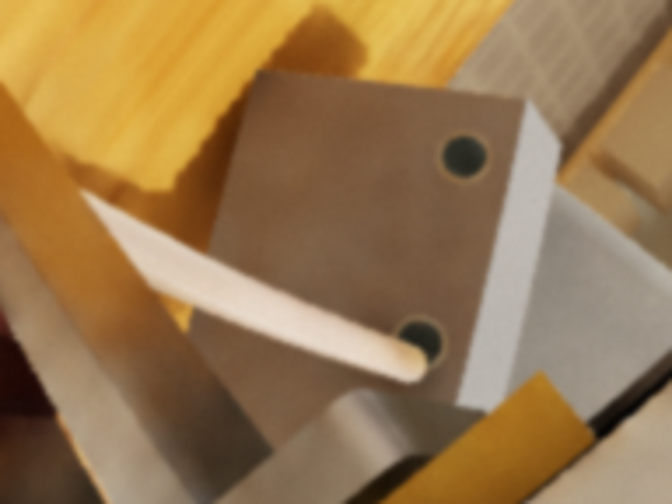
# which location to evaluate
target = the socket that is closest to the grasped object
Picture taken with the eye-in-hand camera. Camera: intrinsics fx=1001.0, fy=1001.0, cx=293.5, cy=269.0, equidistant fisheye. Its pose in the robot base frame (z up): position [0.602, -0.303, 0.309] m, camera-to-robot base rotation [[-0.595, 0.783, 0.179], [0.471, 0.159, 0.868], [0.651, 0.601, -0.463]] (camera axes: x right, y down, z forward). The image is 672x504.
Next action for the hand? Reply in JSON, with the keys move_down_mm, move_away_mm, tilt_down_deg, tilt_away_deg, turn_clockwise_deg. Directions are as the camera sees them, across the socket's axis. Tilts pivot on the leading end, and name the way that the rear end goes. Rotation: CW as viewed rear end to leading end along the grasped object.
{"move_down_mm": -5.6, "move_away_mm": 0.5, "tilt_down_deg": 1, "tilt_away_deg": -6, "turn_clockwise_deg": 0}

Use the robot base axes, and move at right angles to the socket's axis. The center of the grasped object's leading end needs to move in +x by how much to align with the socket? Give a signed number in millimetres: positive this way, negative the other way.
-5.0

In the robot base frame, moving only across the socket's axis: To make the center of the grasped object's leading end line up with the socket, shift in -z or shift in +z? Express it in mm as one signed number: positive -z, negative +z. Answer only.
2.6

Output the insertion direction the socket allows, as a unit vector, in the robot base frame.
[0.04, 1.00, 0.00]

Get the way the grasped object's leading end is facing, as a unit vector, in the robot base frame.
[0.01, 0.99, 0.11]
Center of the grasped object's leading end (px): (410, 364)
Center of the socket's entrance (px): (419, 342)
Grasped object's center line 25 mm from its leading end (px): (360, 346)
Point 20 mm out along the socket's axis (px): (389, 332)
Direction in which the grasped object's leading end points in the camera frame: [0.53, 0.24, 0.81]
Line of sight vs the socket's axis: 20.9°
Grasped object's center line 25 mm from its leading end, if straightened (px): (370, 352)
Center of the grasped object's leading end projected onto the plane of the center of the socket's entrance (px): (414, 365)
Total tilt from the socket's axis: 6.6°
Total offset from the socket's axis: 5.6 mm
